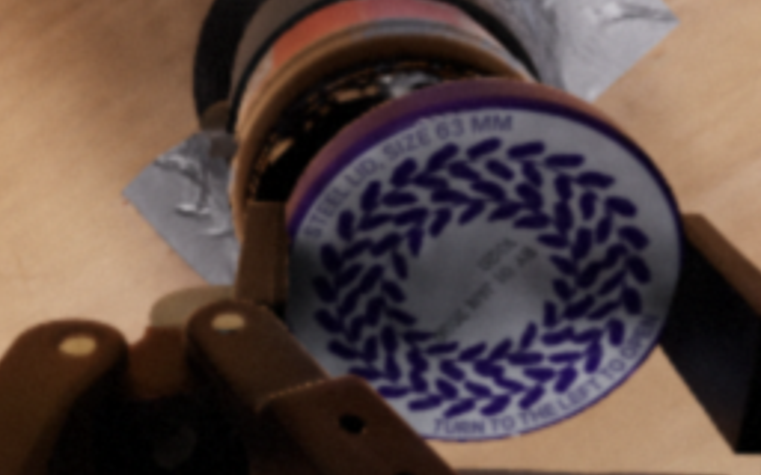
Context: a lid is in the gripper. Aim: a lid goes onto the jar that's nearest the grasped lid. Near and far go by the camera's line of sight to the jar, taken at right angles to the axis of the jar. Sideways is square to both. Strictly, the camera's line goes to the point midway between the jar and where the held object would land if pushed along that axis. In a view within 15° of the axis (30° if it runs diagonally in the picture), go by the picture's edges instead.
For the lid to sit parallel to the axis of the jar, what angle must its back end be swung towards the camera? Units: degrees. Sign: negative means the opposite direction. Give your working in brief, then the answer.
If it were straight, the lid would be seen about 25° from end-on
It's seen about 34° from end-on
Its back end leans 34 - 25 = 9° farther from the camera, so its leading end points closer to the camera
Answer: 9
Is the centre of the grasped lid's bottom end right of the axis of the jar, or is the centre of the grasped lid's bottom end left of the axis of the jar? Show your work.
Leading end at (469, 255), jar at (416, 247)
Gap along the axis ≈ 5.3 mm
Pushed straight on, it lands at (463, 244)
Its miss has a component of 45.0 px right
Scale that way ≈ 5.72 px/mm
Offset = 45.0 / 5.72 = 7.9 mm
Answer: Right
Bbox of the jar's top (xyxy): [248, 82, 587, 395]
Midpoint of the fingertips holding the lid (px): (459, 246)
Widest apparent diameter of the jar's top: 338 px
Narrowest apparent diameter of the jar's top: 307 px
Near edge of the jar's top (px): (357, 95)
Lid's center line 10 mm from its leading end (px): (480, 289)
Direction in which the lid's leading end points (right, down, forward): [0.01, -0.44, 0.90]
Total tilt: 9°
